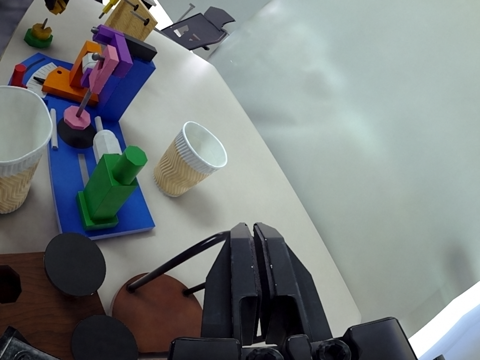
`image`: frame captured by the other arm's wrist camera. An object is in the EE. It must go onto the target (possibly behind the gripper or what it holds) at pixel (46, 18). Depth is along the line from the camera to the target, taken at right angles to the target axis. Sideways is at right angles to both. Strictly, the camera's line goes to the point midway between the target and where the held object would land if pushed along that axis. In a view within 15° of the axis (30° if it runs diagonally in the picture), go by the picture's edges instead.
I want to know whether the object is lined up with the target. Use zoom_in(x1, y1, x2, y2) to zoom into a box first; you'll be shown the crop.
zoom_in(0, 0, 100, 100)
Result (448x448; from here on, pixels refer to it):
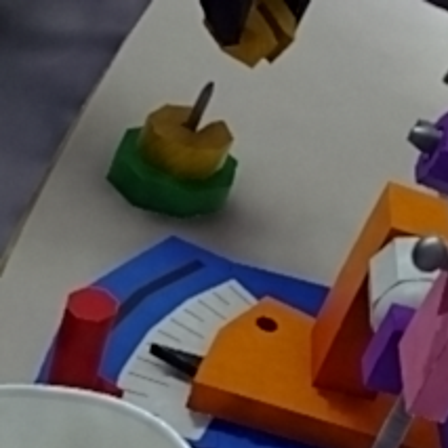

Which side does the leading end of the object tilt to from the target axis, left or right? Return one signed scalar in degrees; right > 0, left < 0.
-18

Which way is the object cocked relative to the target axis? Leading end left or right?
left

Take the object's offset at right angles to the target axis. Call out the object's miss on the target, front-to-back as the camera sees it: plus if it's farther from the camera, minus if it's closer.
-4 mm

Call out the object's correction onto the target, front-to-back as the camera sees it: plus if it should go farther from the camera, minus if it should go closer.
+4 mm

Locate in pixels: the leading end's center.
(238, 33)

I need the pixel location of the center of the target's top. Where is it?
(210, 84)

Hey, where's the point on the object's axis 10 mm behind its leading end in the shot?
(256, 13)

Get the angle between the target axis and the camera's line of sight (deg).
68 degrees

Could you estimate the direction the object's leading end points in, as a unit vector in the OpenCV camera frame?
[-0.90, 0.40, 0.19]

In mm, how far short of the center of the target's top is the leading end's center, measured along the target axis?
23 mm

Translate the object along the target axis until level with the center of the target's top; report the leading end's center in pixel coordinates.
(211, 89)

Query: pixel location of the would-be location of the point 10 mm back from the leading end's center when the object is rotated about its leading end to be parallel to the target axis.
(250, 8)
